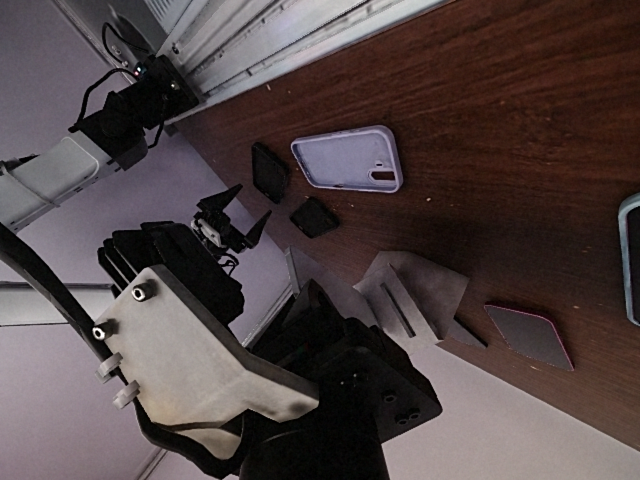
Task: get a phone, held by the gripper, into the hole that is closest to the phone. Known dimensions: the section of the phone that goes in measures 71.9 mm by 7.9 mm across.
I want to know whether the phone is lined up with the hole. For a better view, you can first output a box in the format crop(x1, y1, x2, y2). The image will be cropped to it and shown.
crop(260, 230, 430, 400)
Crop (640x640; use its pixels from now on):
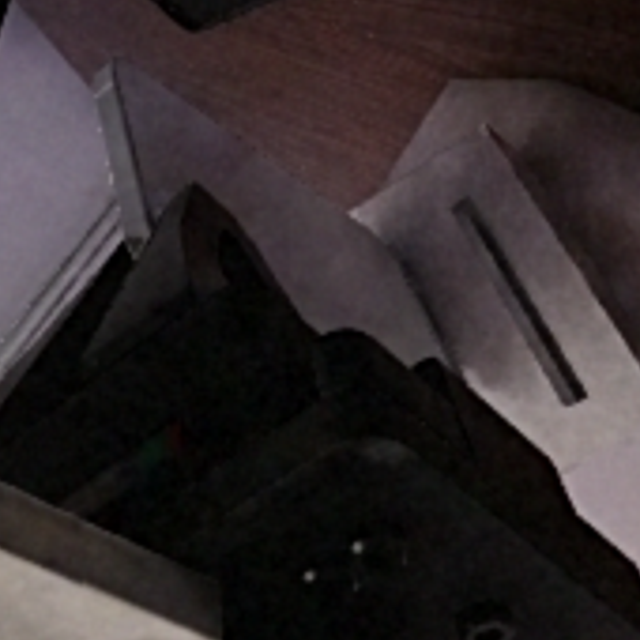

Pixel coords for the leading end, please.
(418, 328)

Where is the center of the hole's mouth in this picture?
(432, 340)

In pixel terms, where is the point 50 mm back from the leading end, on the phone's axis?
(340, 280)

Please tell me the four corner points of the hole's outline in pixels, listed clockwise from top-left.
(375, 252), (394, 240), (499, 443), (476, 454)

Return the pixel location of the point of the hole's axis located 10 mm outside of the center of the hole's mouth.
(421, 338)

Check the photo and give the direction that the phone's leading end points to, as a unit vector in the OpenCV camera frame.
[0.62, 0.50, 0.61]

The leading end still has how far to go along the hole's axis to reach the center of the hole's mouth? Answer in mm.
Can't tell exactly at this size: about 0 to 31 mm. A closer look would help.

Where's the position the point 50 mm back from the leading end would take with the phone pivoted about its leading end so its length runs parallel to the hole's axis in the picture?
(354, 316)

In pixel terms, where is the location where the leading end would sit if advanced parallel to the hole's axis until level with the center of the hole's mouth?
(426, 329)

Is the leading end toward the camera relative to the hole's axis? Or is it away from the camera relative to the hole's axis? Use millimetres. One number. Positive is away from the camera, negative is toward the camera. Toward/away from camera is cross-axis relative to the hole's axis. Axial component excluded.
2.4

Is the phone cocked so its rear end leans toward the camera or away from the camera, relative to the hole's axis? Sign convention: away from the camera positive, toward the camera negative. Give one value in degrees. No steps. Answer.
8

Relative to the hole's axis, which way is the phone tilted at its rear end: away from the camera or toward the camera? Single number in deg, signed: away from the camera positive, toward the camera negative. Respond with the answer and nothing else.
8

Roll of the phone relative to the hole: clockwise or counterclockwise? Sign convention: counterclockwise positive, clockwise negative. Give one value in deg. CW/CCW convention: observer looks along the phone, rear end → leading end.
4

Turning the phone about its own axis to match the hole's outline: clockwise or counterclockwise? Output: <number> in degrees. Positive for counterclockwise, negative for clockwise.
-4

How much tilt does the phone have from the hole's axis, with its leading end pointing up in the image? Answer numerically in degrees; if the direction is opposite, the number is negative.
-11

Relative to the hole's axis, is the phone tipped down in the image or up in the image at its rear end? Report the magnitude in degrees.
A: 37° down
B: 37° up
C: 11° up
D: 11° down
C

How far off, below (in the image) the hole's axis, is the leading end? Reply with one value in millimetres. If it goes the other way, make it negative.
-3.1

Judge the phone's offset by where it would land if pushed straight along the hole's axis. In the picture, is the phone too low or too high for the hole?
It's too high in the picture.
